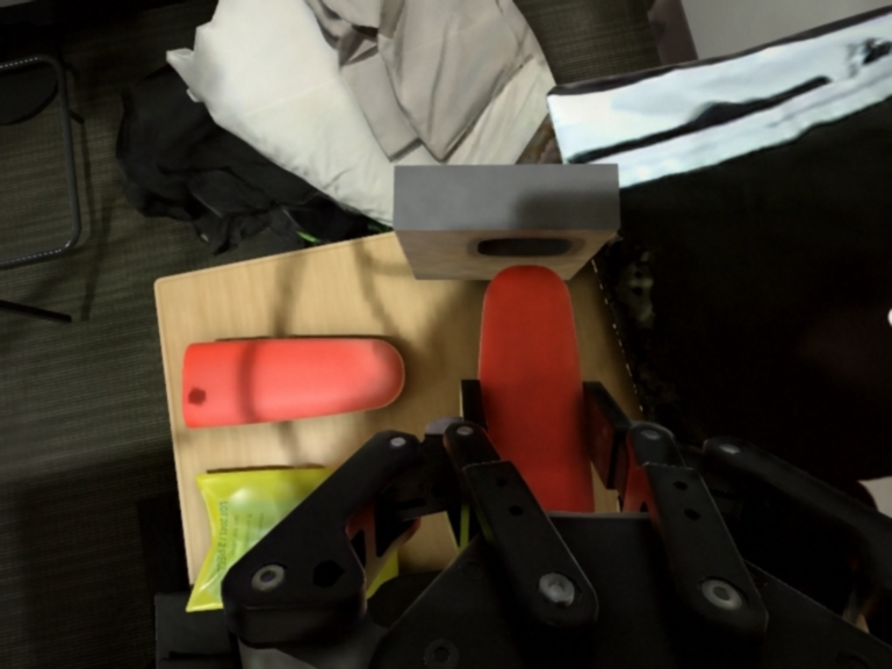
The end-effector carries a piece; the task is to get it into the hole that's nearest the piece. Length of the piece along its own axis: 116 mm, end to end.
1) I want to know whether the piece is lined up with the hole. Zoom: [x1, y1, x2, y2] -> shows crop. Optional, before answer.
[360, 190, 700, 530]
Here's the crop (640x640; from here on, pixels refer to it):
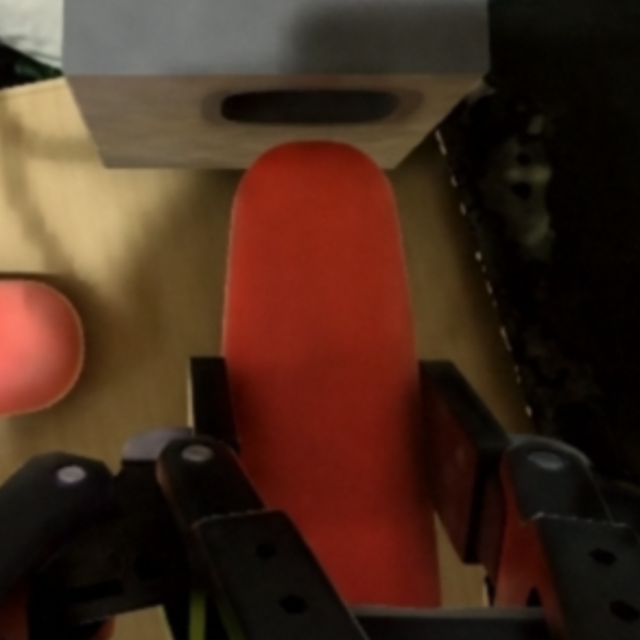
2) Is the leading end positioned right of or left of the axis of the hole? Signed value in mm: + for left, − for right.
-0.1
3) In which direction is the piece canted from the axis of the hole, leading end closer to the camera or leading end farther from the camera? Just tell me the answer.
Farther
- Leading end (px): (309, 148)
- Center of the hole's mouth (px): (308, 108)
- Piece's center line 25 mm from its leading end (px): (313, 259)
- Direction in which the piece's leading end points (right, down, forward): [0.01, -0.97, 0.25]
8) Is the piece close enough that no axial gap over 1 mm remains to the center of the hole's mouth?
No
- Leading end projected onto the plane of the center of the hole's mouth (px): (309, 110)
